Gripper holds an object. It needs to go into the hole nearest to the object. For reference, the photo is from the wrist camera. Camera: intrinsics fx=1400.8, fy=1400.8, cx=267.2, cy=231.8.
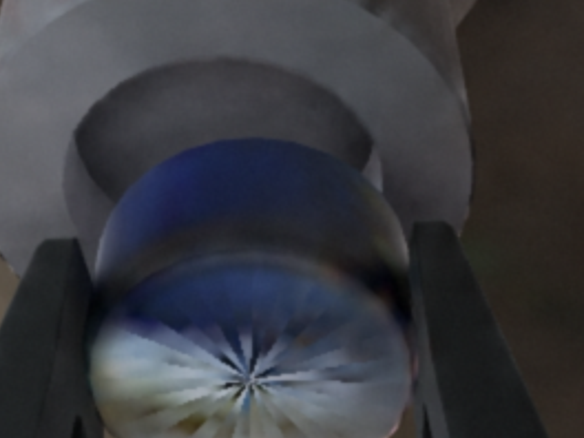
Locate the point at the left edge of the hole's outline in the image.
x=61, y=185
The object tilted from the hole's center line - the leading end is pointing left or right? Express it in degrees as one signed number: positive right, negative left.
0
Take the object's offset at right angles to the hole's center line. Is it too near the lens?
No
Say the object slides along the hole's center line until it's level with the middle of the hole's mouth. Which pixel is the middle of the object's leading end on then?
x=253, y=229
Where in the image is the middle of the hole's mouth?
x=222, y=189
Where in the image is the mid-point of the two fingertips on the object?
x=248, y=258
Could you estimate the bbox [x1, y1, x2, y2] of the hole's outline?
[63, 57, 381, 302]
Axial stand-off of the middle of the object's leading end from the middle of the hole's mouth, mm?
6.3 mm
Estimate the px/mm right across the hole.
10.2
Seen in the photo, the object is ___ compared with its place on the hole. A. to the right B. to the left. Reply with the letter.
A
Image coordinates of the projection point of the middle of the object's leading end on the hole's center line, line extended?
x=220, y=231
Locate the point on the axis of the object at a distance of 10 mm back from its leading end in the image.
x=251, y=336
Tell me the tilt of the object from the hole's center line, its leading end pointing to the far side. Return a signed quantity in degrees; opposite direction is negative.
8
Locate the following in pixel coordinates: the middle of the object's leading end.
x=253, y=272
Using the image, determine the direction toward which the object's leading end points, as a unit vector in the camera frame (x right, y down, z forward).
[0.00, -0.56, 0.83]
